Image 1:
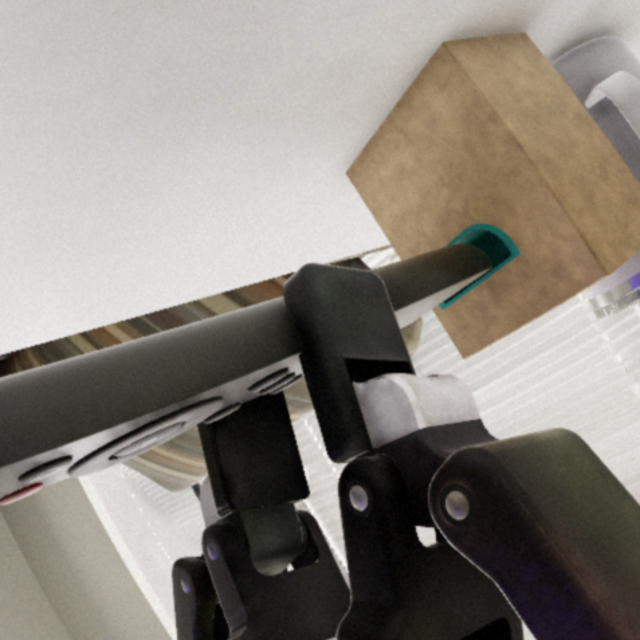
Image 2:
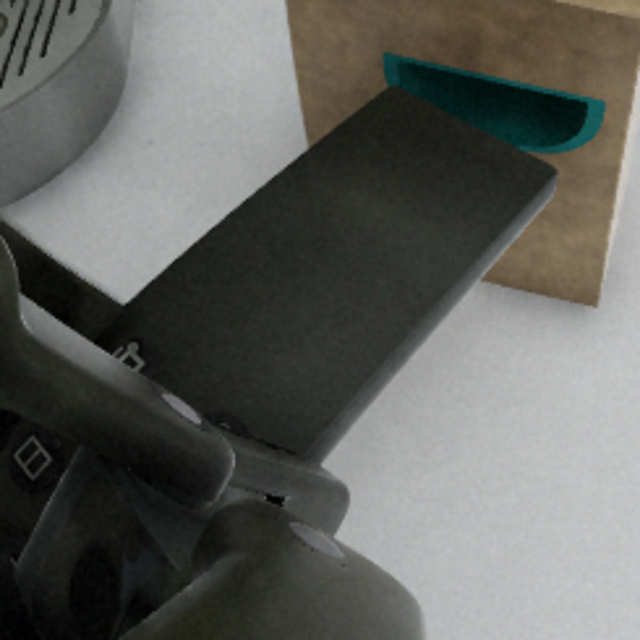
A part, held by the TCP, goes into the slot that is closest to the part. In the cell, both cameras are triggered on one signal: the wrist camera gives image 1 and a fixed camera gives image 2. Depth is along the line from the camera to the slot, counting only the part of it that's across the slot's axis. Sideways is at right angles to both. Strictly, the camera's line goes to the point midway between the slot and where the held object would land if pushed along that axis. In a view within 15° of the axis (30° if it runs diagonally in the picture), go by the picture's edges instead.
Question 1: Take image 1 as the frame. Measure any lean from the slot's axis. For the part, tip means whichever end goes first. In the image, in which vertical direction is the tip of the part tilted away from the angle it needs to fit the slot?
Down
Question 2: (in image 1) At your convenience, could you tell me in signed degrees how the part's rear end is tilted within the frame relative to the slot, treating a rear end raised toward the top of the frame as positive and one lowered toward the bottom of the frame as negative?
+3°
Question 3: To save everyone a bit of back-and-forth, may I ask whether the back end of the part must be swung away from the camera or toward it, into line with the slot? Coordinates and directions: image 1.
Away
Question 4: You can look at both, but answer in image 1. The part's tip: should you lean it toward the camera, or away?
toward
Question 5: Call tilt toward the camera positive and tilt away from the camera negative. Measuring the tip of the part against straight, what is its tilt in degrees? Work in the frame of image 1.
-18°
